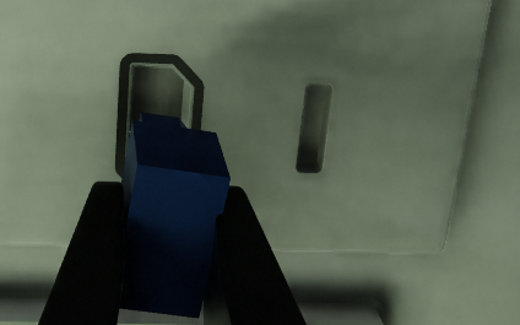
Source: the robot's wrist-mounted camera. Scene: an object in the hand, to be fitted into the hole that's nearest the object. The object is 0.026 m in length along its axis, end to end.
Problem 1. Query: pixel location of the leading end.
(156, 165)

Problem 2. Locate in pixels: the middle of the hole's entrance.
(159, 118)

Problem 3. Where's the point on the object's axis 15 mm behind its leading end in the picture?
(163, 207)

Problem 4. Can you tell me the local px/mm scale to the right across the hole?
5.9

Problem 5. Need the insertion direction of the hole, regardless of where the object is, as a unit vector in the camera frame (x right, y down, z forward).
[-0.06, -0.40, 0.91]

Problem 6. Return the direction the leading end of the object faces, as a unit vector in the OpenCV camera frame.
[-0.06, -0.40, 0.92]

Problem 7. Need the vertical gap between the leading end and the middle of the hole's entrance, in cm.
1.9

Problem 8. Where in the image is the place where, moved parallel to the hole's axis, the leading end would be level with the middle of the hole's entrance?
(149, 121)

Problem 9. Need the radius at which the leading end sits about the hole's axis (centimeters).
0.2
